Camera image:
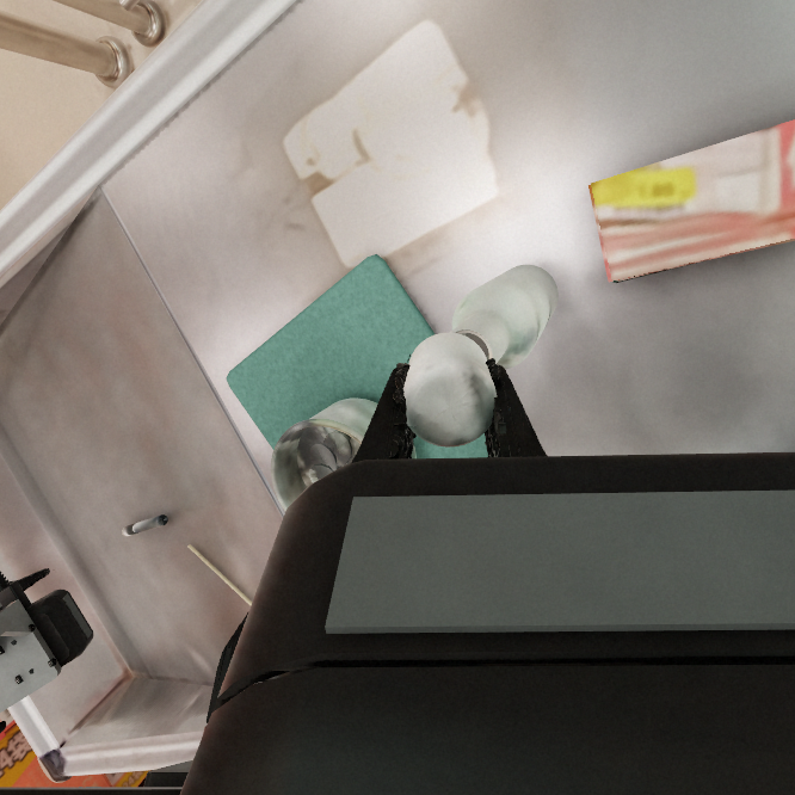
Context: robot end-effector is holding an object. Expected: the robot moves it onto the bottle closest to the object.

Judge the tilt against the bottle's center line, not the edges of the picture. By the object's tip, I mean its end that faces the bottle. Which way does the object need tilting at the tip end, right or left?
Right

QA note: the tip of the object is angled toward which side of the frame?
Left

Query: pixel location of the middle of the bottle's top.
(467, 354)

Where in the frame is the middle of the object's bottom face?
(448, 371)

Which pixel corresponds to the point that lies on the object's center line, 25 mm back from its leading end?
(449, 404)

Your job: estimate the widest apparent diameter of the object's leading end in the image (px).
80 px

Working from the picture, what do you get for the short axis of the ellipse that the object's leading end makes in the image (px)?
76 px

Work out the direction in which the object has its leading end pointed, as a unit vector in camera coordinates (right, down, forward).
[0.01, -0.26, 0.97]

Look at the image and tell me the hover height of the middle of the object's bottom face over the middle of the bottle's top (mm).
20.0 mm

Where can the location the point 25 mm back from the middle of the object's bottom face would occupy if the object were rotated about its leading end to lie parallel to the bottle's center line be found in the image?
(417, 402)

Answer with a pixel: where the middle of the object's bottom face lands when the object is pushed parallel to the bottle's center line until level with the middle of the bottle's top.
(466, 353)
